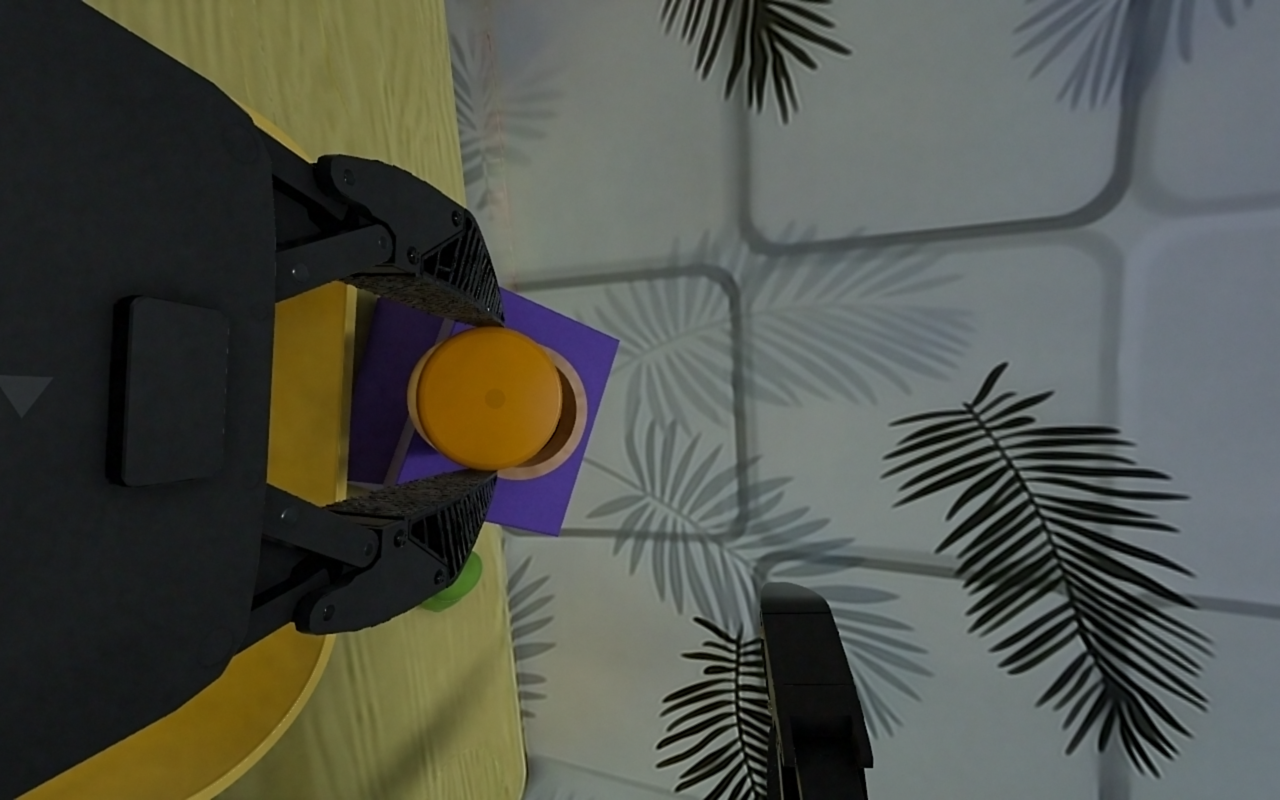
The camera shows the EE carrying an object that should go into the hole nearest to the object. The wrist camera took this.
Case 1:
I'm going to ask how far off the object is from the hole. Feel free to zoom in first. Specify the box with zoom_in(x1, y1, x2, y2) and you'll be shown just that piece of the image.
zoom_in(200, 190, 680, 670)
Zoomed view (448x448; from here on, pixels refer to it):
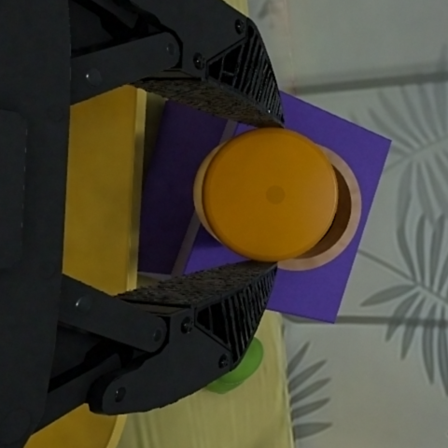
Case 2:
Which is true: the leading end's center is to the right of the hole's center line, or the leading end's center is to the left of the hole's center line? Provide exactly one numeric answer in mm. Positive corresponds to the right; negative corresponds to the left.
-27.8
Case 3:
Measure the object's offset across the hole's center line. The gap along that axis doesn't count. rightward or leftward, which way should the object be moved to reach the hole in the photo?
rightward
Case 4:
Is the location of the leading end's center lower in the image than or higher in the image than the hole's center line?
higher
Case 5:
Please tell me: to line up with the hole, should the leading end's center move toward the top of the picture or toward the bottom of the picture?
down
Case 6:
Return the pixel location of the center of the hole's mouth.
(302, 206)
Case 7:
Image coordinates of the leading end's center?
(256, 193)
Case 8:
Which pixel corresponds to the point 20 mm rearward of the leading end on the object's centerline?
(266, 194)
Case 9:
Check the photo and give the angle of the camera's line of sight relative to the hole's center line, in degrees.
17°
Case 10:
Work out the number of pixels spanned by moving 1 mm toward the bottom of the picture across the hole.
1.9
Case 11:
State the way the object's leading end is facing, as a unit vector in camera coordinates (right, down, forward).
[-0.50, -0.02, 0.87]
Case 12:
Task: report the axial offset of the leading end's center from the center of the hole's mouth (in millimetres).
19.5 mm
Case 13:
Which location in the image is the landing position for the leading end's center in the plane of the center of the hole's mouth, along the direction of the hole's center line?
(247, 192)
